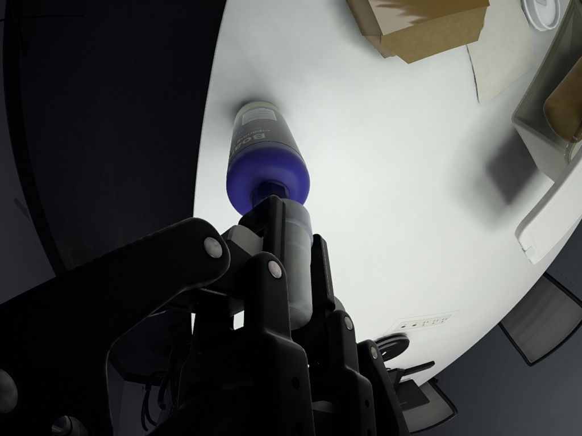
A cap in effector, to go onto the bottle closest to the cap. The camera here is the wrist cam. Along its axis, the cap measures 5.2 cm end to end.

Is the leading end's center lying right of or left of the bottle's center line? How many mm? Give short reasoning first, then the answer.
Leading end at (283, 221), bottle at (272, 209)
Gap along the axis ≈ 15.5 mm
Pushed straight on, it lands at (279, 202)
Its miss has a component of 8.2 px right
Scale that way ≈ 1.99 px/mm
Offset = 8.2 / 1.99 = 4.1 mm
So: Right, 4.1 mm
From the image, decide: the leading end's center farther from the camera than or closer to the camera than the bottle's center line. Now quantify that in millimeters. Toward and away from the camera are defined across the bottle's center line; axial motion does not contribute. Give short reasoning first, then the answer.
Leading end at (283, 221), bottle at (272, 209)
Gap along the axis ≈ 15.5 mm
Pushed straight on, it lands at (279, 202)
Its miss has a component of 5.7 px closer to the camera
Scale that way ≈ 1.63 px/mm
Offset = 5.7 / 1.63 = 3.5 mm
So: Closer, 3.5 mm
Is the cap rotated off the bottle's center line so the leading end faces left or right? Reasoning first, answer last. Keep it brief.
Leading end at (283, 221)
10 mm back along its center line: (282, 235)
If it were straight, that would be at (285, 235)
The difference has a component of 3.0 px left
At about 2.36 px/mm, that's 3.0 / 2.36 = 1.3 mm
Its back end leans asin(1.3 / 10) = 7° that way, so its leading end points right
So: Right
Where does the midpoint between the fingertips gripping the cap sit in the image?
(284, 229)
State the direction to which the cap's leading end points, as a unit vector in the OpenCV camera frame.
[-0.02, -0.59, 0.80]
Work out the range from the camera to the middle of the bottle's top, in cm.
13.6 cm
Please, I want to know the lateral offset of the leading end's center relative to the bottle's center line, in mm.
5.4 mm
